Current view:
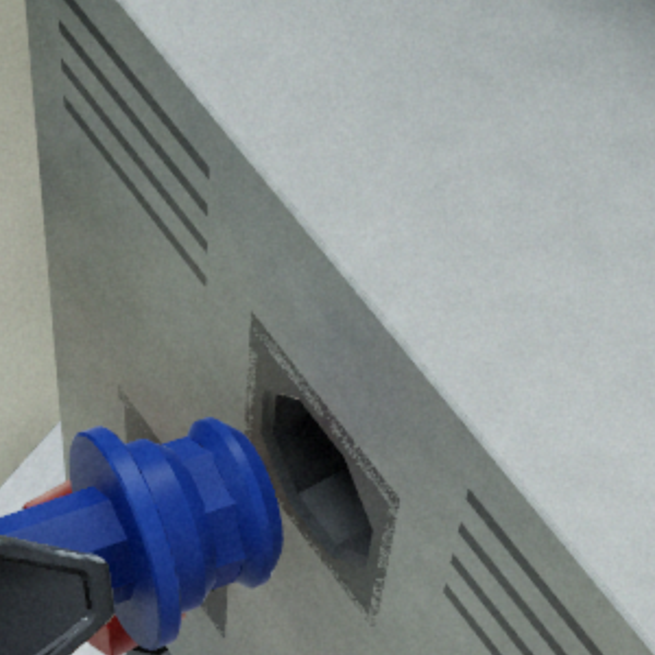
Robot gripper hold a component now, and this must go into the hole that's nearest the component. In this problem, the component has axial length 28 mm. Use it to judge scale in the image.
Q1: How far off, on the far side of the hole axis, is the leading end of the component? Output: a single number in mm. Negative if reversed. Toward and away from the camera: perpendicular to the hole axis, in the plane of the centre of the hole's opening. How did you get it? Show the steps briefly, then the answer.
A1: Leading end at (251, 495), hole at (316, 477)
Gap along the axis ≈ 10.4 mm
Pushed straight in, it lands at (335, 449)
Its miss has a component of 29.8 px closer to the camera
Scale that way ≈ 3.26 px/mm
Offset = 29.8 / 3.26 = 9.1 mm
Final answer: -9.1
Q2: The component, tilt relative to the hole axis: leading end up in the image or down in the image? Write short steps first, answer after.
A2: Leading end at (251, 495)
10 mm back along its center line: (162, 525)
If it were straight, that would be at (168, 540)
The difference has a component of 16.1 px up in the image
At about 9.92 px/mm, that's 16.1 / 9.92 = 1.6 mm
Its tail end leans asin(1.6 / 10) = 9° that way, so its leading end points down in the image
Final answer: down
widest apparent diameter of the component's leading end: 167 px
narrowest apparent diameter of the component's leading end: 53 px
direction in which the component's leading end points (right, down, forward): [0.91, -0.32, 0.27]
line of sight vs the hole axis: 70°
